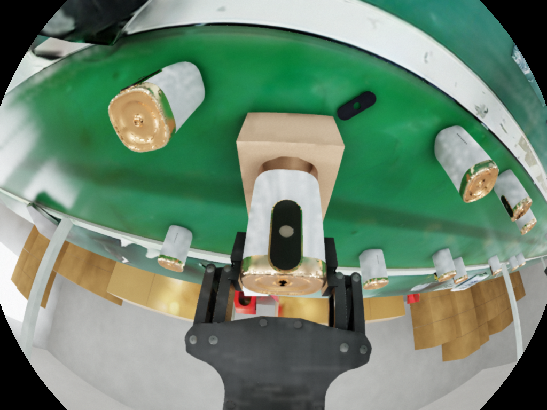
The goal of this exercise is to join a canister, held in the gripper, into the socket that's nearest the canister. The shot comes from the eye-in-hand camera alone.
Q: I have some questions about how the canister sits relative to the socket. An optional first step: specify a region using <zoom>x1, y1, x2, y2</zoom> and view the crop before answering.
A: <zoom>160, 110, 380, 330</zoom>
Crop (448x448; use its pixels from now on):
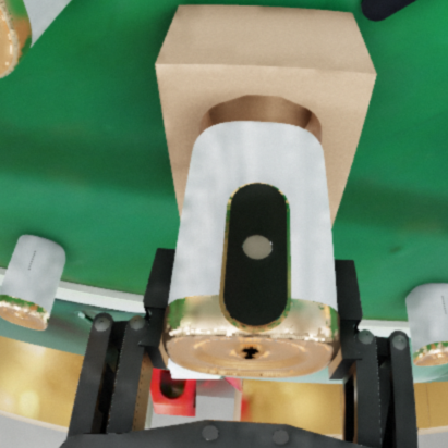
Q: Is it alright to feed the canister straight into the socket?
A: Not yet. Shift the canister 7.4 mm away from the camera. Then push it straight in.
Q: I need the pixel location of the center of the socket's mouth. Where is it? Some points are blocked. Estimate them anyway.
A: [259, 147]
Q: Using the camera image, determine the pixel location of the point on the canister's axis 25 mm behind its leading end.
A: [255, 220]
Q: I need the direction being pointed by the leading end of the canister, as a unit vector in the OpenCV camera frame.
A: [0.06, -0.79, 0.61]
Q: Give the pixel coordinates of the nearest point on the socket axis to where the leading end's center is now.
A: [259, 179]
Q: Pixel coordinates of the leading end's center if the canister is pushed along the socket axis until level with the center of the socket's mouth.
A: [258, 134]
